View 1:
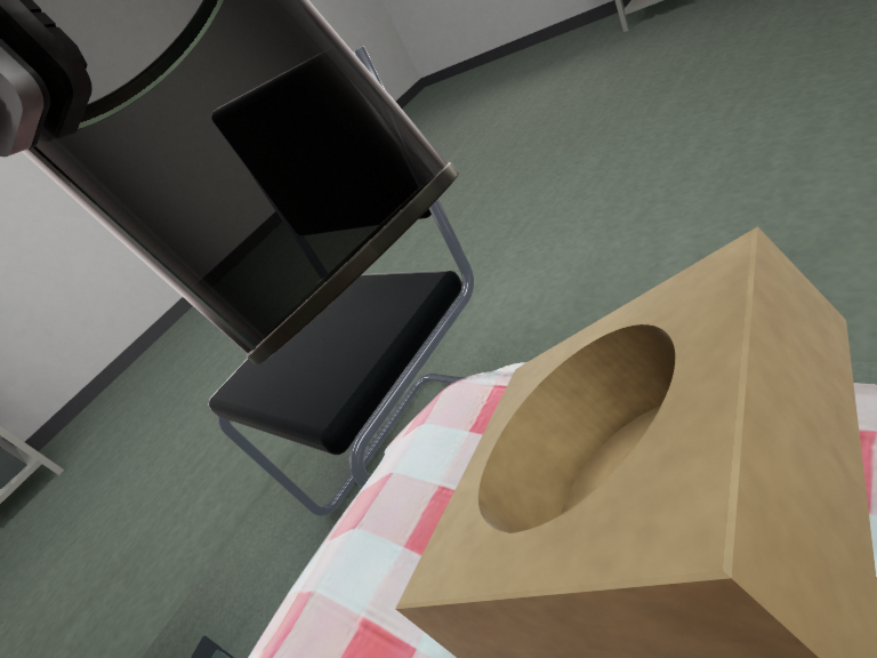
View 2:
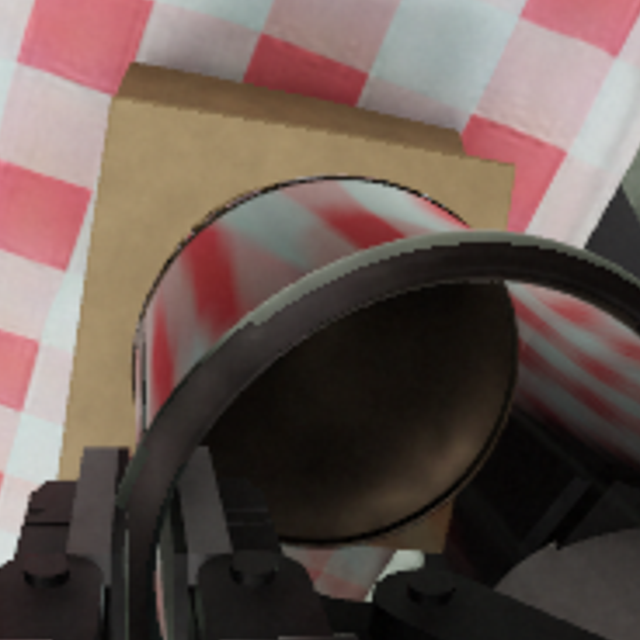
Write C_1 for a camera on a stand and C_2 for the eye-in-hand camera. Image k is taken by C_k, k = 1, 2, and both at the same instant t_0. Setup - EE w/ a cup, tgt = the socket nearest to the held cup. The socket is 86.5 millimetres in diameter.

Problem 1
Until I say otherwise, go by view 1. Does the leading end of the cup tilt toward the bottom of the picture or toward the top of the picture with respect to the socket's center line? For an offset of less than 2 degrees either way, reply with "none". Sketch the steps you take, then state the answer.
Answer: Leading end at [357, 267]
50 mm back along its center line: [235, 141]
If it were straight, that would be at [230, 153]
The difference has a component of 13.2 px toward the top of the picture
At about 3.41 px/mm, that's 13.2 / 3.41 = 3.9 mm
Its tail end leans asin(3.9 / 50) = 4° that way, so its leading end points toward the bottom of the picture
Final answer: Down
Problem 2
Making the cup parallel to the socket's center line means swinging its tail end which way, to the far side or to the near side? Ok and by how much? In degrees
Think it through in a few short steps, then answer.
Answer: If it were straight, the cup would be seen about 93° from end-on
It's seen about 88° from end-on
Its tail end leans 93 - 88 = 5° to the near side, so its leading end points to the far side
Final answer: Far side, 5 degrees
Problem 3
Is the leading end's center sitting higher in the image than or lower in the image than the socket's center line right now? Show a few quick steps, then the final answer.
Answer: Leading end at [357, 267], socket at [565, 420]
Gap along the axis ≈ 85.2 mm
Pushed straight in, it lands at [551, 442]
Its miss has a component of 25.6 px toward the bottom of the picture
Scale that way ≈ 2.99 px/mm
Offset = 25.6 / 2.99 = 8.6 mm
Final answer: Lower
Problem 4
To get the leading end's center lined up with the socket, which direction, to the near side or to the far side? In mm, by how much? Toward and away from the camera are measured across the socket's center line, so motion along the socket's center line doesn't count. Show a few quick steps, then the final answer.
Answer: View 1: leading end at [357, 267], socket at [565, 420]
View 2: leading end at [329, 366], socket at [296, 328]
Let g be the gap along the axis, d the offset away from view 1's camera, and s the offset downward in view 1
s ≈ 8.6 mm
In view 1 it looks 76.3 mm out along the axis: 0.91 g + 0.41 d - 0.01 s = 76.3
In view 2 it looks 1.6 mm across the axis (down is positive): -0.98 d - 0.18 s = 1.6
Solving: g = 85.4 mm, d = -3.2 mm
Final answer: Far side, 3.2 mm
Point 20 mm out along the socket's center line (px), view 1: [523, 382]
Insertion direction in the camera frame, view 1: [0.74, 0.66, 0.14]
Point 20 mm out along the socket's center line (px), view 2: [309, 339]
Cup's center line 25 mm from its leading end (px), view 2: [353, 404]
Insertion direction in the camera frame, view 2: [-0.04, -0.15, 0.99]
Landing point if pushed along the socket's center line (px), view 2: [270, 312]
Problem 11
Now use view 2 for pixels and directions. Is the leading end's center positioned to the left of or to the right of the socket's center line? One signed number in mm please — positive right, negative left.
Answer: -7.9
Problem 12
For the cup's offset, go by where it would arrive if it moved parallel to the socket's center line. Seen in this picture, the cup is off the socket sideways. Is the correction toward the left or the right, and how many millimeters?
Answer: Toward the right, 7.9 mm
